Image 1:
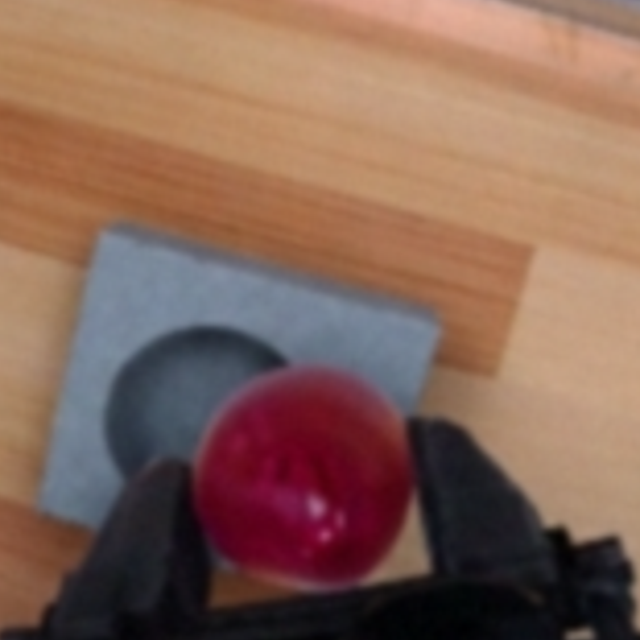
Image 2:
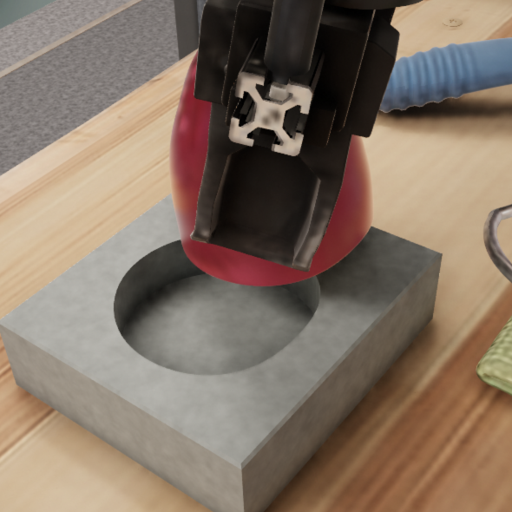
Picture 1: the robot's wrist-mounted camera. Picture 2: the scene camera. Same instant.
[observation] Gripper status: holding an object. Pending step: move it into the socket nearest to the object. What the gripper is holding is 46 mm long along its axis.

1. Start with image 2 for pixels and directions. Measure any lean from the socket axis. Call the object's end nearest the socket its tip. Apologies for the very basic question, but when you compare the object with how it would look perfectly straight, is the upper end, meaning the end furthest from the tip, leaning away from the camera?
Yes

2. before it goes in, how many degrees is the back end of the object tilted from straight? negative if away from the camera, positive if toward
-3°

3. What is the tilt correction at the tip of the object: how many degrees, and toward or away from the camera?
3° away from the camera

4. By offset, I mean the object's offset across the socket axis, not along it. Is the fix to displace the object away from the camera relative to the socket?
No

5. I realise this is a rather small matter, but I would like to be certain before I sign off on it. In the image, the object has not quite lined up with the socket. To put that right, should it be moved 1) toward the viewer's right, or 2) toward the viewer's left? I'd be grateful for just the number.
2

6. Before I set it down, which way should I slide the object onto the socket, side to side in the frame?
Left

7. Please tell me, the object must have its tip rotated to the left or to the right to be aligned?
To the left.

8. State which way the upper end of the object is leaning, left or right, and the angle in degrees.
Left, 5 degrees

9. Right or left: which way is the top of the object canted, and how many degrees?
Left, 5 degrees
